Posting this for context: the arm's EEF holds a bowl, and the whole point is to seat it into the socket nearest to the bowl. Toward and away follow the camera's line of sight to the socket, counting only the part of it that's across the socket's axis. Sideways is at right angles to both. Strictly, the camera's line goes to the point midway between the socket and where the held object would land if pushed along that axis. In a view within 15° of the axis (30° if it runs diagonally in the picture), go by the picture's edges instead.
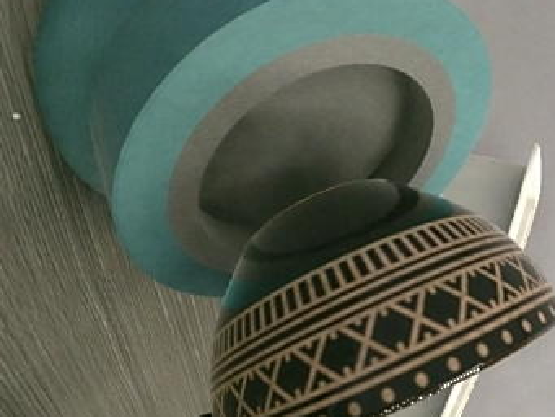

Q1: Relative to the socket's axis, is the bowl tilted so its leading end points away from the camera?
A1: No
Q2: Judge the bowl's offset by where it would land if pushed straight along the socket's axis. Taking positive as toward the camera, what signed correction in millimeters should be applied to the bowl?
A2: +10.0 mm
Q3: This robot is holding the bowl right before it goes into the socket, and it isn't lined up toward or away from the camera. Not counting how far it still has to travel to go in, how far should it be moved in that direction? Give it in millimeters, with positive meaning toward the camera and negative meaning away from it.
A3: +10.0 mm
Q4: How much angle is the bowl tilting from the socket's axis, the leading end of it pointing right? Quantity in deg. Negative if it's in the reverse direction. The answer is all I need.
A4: 5
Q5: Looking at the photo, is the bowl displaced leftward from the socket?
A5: Yes
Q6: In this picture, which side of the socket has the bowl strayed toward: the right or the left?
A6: It has strayed toward the left.
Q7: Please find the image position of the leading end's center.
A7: (319, 222)
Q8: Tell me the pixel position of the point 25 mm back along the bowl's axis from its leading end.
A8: (352, 291)
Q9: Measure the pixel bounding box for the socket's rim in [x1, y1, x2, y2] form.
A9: [198, 64, 433, 257]
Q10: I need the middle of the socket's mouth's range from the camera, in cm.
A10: 16.4 cm
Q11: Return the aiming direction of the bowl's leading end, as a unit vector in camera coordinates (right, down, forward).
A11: [-0.38, -0.90, 0.23]
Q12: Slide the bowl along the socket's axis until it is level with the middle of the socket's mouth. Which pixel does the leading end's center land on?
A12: (309, 204)
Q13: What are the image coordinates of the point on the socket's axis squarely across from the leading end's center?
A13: (335, 192)
